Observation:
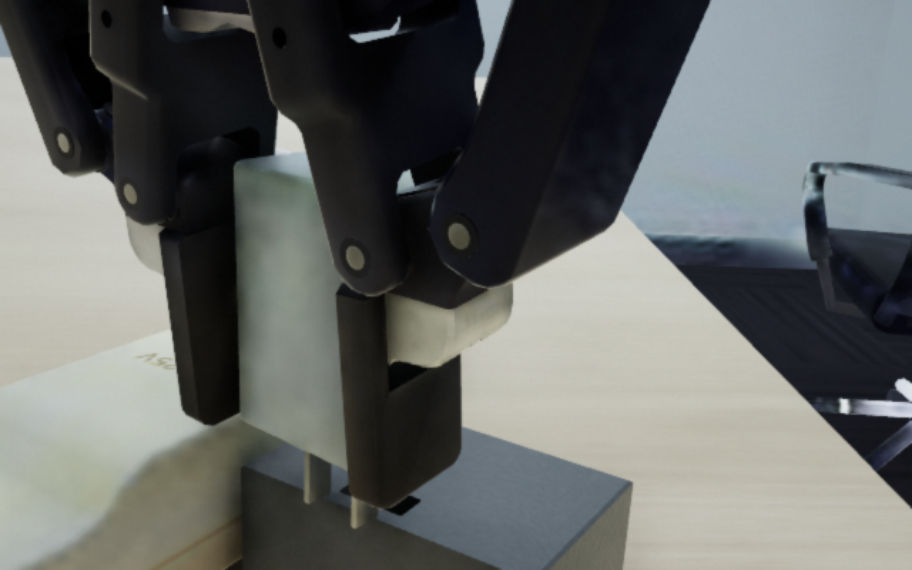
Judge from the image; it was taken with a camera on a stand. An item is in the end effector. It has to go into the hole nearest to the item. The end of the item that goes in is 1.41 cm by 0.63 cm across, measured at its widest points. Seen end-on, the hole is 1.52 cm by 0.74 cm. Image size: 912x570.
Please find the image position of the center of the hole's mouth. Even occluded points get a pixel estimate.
[380, 495]
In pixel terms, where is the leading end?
[340, 510]
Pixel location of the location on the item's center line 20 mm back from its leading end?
[341, 411]
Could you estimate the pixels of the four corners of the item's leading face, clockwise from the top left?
[303, 502], [327, 491], [379, 517], [355, 530]
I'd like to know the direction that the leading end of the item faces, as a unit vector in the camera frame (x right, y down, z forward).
[-0.04, 0.96, 0.29]
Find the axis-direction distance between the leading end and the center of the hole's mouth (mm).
1.0 mm
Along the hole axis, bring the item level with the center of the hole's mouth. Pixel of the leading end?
[340, 514]
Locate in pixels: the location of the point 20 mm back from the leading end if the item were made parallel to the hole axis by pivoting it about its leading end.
[342, 412]
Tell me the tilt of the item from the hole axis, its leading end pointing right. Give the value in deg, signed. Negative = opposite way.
0.6
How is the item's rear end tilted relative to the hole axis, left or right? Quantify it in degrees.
left, 0.6°
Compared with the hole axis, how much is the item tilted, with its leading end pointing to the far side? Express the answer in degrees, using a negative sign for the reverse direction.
-0.5
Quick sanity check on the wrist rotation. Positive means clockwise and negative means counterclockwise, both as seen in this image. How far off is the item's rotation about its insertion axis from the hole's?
7.7°
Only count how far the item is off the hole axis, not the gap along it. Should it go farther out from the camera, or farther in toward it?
Farther out from the camera, 7.0 mm.
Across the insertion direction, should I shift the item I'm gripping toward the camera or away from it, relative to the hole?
I should shift it away from the camera.
